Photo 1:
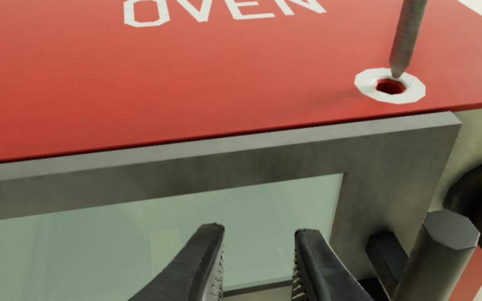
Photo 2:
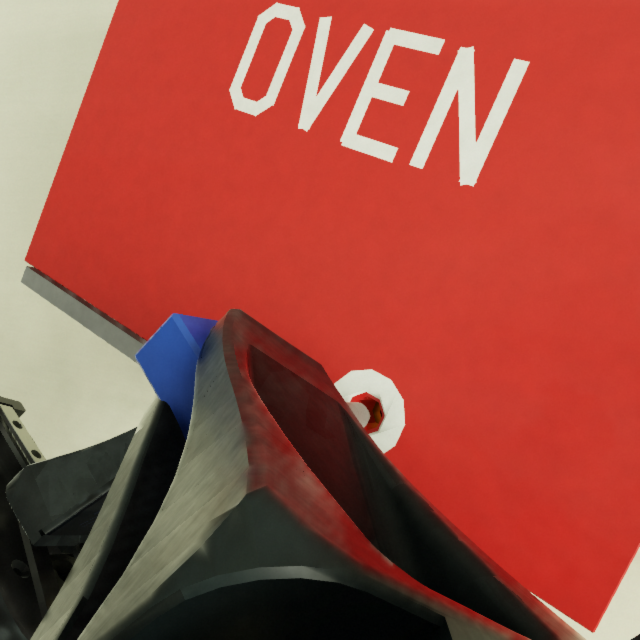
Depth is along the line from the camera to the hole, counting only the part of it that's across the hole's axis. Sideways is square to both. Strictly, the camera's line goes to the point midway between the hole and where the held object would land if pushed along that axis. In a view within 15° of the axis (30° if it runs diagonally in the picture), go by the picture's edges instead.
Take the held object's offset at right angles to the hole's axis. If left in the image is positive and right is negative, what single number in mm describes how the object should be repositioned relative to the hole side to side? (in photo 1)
+1.1 mm

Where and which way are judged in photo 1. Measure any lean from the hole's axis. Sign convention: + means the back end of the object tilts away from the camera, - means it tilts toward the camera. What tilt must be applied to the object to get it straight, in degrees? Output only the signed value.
-2

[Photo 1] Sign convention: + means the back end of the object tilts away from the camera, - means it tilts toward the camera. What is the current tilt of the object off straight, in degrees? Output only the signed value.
+2

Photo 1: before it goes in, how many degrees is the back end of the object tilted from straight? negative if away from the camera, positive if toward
-2°

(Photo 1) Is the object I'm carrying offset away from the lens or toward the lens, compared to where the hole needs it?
It's offset away from the lens.

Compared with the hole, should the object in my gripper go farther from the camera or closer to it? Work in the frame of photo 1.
It should go closer to the camera.

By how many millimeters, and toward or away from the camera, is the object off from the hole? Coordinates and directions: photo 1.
1.3 mm away from the camera.
